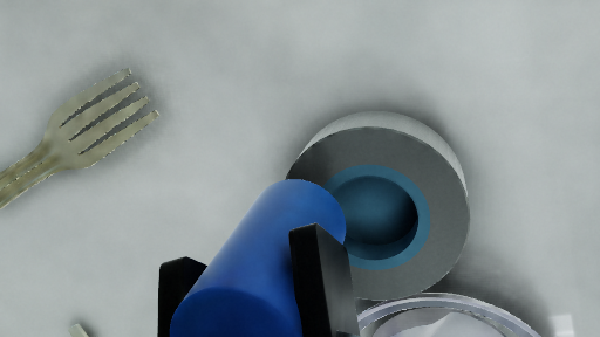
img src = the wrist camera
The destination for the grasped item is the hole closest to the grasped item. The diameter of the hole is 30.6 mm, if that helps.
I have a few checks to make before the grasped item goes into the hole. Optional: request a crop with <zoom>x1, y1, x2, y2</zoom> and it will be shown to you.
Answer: <zoom>150, 7, 480, 337</zoom>
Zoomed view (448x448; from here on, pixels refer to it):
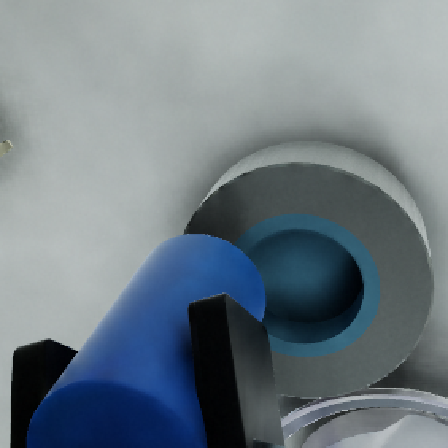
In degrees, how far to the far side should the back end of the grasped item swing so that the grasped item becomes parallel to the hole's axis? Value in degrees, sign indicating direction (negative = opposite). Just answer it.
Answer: -1
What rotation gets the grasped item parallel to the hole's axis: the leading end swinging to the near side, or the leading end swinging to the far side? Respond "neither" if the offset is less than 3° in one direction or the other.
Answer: neither
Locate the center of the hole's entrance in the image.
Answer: (299, 287)
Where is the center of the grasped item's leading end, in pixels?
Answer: (201, 293)
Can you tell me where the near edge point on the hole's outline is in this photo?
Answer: (321, 233)
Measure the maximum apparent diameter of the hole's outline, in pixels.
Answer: 127
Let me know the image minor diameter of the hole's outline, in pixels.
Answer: 113
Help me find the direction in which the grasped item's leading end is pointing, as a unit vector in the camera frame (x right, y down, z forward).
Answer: [0.22, -0.34, 0.91]
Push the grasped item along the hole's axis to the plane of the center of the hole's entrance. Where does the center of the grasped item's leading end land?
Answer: (215, 266)
